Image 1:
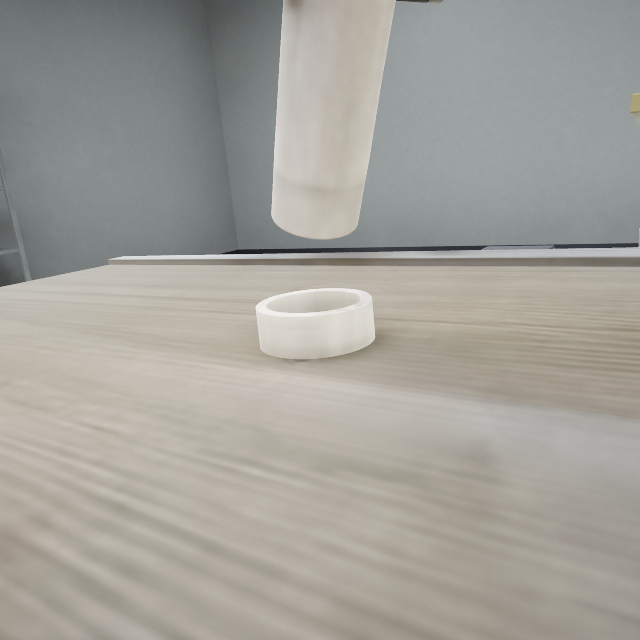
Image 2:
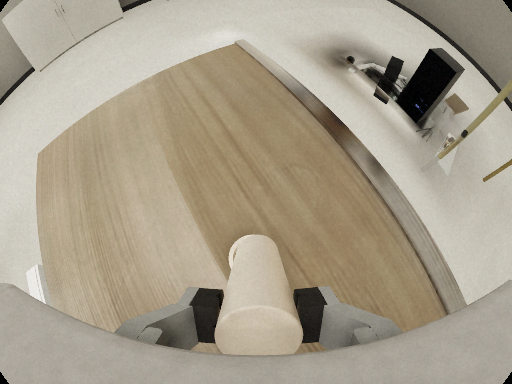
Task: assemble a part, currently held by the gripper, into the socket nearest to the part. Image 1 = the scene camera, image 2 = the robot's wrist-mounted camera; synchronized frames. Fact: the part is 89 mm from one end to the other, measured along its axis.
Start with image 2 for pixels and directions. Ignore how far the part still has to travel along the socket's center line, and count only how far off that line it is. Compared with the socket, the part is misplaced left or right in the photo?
Right

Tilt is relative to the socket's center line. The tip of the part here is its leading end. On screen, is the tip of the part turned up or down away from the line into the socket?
up

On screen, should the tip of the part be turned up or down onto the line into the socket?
down

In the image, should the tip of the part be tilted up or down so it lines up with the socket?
down
